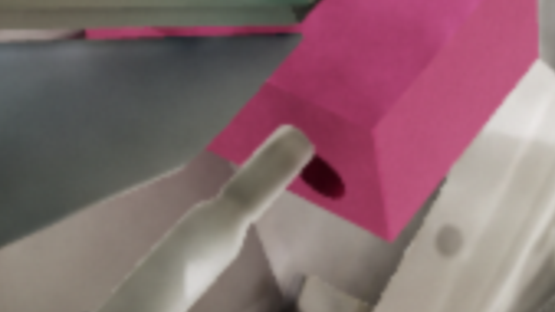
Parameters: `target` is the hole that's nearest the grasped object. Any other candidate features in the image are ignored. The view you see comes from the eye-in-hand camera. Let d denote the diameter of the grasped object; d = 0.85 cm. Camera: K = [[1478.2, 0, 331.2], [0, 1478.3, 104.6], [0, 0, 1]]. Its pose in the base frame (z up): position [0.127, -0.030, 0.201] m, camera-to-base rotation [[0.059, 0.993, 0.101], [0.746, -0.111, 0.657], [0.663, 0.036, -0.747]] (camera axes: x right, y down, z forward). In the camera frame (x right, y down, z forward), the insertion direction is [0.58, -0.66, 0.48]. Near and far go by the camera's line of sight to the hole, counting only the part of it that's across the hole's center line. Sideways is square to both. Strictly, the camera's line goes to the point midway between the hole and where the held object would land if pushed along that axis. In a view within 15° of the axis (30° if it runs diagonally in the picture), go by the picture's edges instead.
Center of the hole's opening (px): (318, 175)
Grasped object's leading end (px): (297, 140)
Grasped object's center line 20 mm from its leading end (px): (206, 240)
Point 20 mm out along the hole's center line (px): (233, 274)
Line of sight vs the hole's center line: 63.6 degrees
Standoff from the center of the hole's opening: 3 mm
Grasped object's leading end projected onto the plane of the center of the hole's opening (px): (308, 127)
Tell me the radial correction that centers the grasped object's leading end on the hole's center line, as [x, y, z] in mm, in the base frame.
[7.7, 5.4, -4.8]
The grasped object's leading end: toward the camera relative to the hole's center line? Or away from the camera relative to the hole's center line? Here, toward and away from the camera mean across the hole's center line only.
Toward
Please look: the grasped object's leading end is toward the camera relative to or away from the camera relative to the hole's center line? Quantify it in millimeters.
9 mm toward
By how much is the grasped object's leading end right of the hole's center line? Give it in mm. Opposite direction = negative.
-5
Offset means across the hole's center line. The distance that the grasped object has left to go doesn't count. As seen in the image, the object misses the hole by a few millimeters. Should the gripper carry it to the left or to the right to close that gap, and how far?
To the right, 5 mm
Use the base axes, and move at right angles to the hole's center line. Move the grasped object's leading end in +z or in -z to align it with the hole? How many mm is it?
5 mm -z
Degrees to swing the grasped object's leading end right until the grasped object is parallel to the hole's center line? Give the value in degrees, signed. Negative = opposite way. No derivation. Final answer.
-1.0
